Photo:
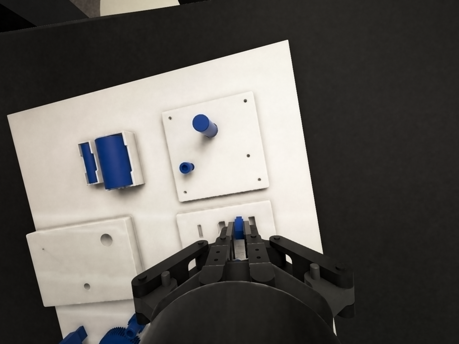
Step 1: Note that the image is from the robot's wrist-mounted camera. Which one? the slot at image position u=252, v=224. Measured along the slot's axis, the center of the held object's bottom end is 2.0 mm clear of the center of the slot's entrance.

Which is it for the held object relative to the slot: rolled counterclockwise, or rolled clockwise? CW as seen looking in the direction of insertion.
clockwise
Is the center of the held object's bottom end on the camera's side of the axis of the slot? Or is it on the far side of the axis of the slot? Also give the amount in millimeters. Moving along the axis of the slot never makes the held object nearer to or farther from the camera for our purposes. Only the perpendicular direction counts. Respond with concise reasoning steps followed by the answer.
Leading end at [239, 223], slot at [252, 224]
Gap along the axis ≈ 2.0 mm
Pushed straight in, it lands at [239, 223]
Its miss has a component of 0.4 px towards the camera
Scale that way ≈ 0.82 px/mm
Offset = 0.4 / 0.82 = 0.5 mm
Answer: camera's side, 0.5 mm
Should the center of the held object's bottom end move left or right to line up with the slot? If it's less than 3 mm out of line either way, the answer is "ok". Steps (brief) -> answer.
Leading end at [239, 223], slot at [252, 224]
Gap along the axis ≈ 2.0 mm
Pushed straight in, it lands at [239, 223]
Its miss has a component of 13.2 px left
Scale that way ≈ 0.85 px/mm
Offset = 13.2 / 0.85 = 15.5 mm
Answer: right
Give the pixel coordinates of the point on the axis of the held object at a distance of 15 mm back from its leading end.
[239, 229]
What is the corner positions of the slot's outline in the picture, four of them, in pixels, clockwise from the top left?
[247, 217], [254, 216], [257, 232], [250, 233]
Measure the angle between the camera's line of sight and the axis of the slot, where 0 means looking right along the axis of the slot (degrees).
21°
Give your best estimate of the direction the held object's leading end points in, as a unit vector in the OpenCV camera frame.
[0.05, -0.16, 0.99]
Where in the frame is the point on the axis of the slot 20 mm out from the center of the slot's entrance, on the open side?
[252, 231]
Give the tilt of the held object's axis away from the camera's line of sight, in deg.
26°
